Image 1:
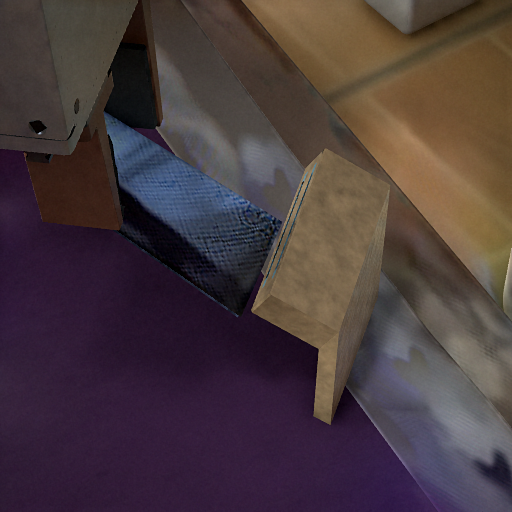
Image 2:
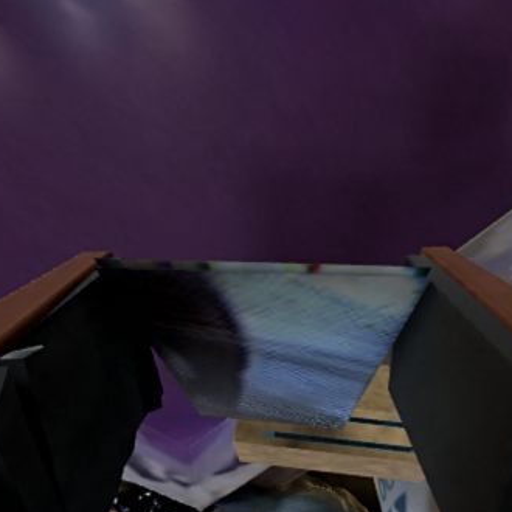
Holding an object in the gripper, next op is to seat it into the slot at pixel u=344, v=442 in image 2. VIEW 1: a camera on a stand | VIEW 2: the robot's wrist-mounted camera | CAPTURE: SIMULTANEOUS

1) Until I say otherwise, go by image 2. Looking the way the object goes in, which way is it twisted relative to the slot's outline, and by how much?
Counterclockwise, 1.8°
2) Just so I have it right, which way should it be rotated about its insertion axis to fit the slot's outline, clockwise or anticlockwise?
Clockwise
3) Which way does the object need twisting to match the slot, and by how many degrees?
Clockwise, 1.8°
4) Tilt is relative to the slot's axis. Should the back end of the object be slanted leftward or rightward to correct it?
It should be slanted leftward.
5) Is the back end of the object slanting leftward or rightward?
It slants rightward.
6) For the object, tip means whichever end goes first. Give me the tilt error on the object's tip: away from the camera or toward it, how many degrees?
Away from the camera, 5.3°
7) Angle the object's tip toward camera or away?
toward
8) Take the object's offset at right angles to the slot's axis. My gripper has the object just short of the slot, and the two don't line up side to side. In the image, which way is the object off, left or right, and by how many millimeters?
Left, 23.5 mm
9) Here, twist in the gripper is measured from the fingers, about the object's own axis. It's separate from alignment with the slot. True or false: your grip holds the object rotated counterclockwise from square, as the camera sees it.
False
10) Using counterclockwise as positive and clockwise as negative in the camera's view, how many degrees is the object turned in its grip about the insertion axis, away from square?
-7.1°
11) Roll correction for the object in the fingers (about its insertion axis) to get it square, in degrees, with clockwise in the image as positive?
-7.1°
